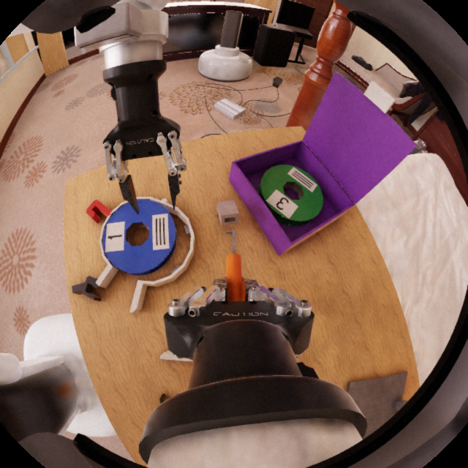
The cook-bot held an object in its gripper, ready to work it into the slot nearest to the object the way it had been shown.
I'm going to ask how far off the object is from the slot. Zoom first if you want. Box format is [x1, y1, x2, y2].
[190, 190, 290, 290]
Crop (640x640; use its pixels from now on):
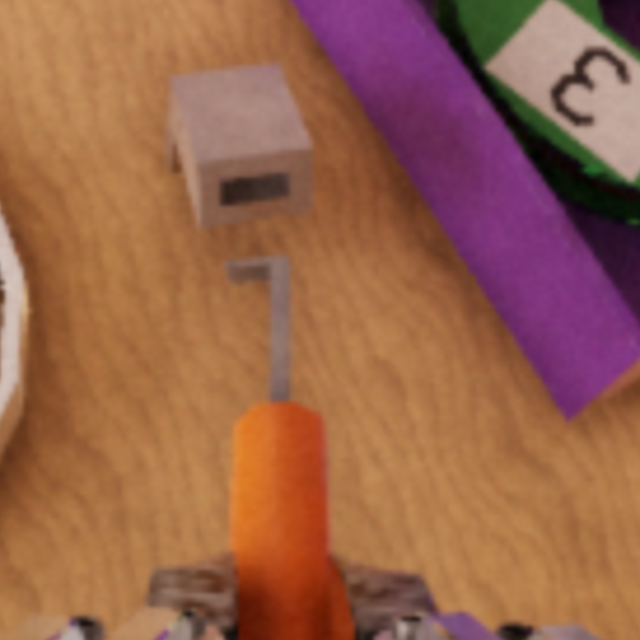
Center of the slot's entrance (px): (255, 189)
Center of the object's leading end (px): (257, 266)
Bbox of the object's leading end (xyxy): [224, 254, 291, 277]
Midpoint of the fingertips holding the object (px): (278, 566)
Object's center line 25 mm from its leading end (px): (256, 344)
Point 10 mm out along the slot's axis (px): (264, 214)
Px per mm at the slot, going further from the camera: 3.4
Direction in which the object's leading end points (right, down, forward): [0.00, -0.65, 0.76]
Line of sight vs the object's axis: 40 degrees
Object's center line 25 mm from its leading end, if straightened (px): (283, 343)
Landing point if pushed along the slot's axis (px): (235, 197)
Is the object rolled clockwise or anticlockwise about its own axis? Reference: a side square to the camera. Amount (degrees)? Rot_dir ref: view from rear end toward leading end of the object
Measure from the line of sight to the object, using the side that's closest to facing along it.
9 degrees anticlockwise
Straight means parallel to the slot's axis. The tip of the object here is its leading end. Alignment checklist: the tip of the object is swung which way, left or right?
right
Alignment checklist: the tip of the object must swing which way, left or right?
left
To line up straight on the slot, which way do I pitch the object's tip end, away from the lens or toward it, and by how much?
Toward the lens, 4°
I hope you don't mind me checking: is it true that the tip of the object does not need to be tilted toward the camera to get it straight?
No
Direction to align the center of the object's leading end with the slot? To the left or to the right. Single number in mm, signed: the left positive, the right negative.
-5
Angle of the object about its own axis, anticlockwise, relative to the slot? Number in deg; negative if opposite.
7
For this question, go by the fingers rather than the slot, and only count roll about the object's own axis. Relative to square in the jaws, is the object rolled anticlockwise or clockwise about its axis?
Anticlockwise
